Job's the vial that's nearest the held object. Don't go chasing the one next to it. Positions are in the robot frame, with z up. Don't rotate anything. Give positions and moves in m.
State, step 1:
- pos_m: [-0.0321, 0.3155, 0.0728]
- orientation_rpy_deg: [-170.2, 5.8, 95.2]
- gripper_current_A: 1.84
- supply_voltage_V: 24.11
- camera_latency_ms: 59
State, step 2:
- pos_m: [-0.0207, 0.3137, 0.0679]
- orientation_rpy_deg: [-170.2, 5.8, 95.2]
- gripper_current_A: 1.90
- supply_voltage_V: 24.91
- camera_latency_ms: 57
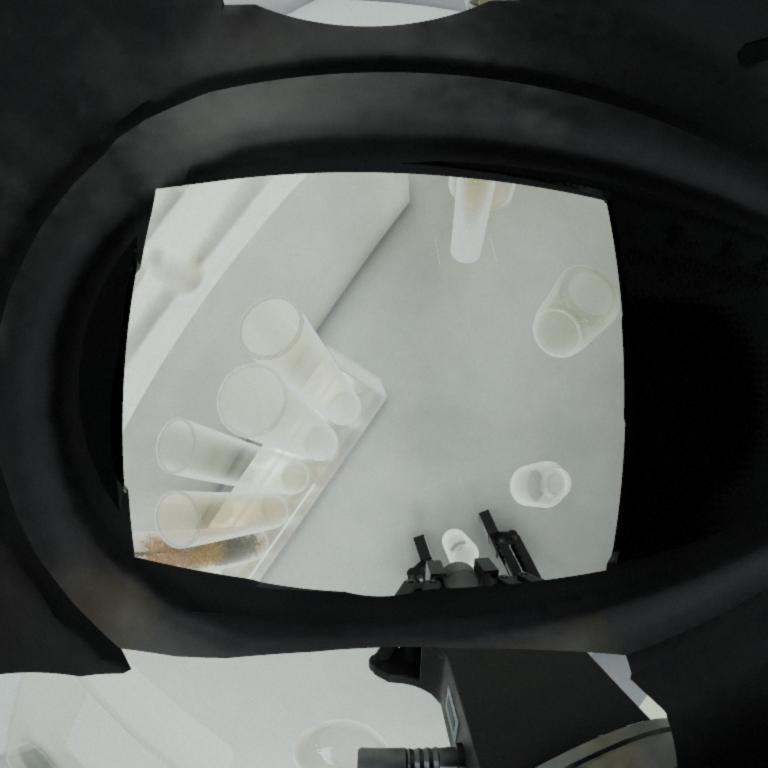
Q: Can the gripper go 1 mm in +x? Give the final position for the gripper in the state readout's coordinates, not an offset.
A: [-0.0197, 0.3137, 0.0679]

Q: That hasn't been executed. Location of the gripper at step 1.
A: [-0.0321, 0.3155, 0.0728]
